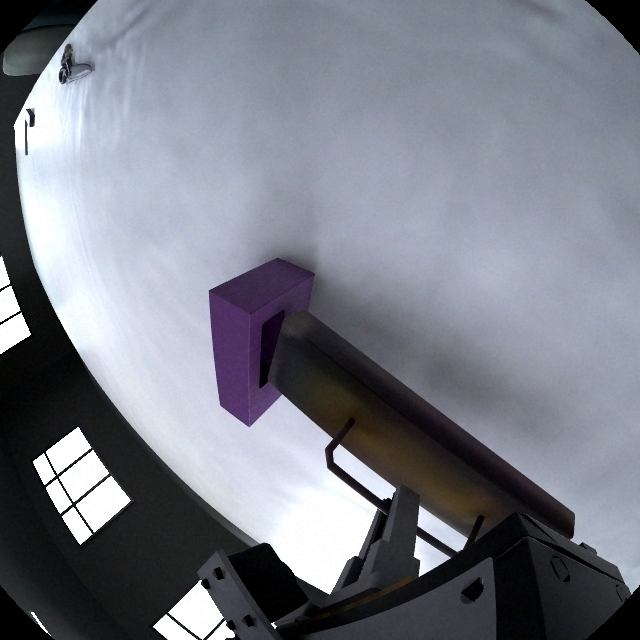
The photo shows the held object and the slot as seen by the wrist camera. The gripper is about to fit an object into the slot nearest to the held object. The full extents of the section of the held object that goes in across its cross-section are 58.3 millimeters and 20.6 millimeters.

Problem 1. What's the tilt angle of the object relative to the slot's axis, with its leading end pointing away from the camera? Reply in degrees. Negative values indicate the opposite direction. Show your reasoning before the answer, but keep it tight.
If it were straight, the object would be seen about 67° from end-on
It's seen about 67° from end-on
Its back end leans 67 - 67 = 0°
So: 0
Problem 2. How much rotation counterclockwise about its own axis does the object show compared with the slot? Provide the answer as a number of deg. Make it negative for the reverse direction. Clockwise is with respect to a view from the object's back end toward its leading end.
-3
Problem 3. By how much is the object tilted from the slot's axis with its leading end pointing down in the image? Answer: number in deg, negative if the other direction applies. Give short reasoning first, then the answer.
Leading end at (283, 346)
50 mm back along its center line: (341, 394)
If it were straight, that would be at (349, 382)
The difference has a component of 14.2 px down in the image
At about 1.63 px/mm, that's 14.2 / 1.63 = 8.7 mm
Its back end leans asin(8.7 / 50) = 10° that way, so its leading end points up in the image
So: -10
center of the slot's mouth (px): (271, 351)
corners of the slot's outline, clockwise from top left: (262, 324), (285, 307), (278, 372), (259, 390)
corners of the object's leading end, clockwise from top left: (282, 318), (304, 307), (284, 367), (265, 379)
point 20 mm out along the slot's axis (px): (295, 366)
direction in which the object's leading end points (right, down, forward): [-0.75, -0.56, 0.35]
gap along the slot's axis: 6.4 mm
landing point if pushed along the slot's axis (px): (275, 341)
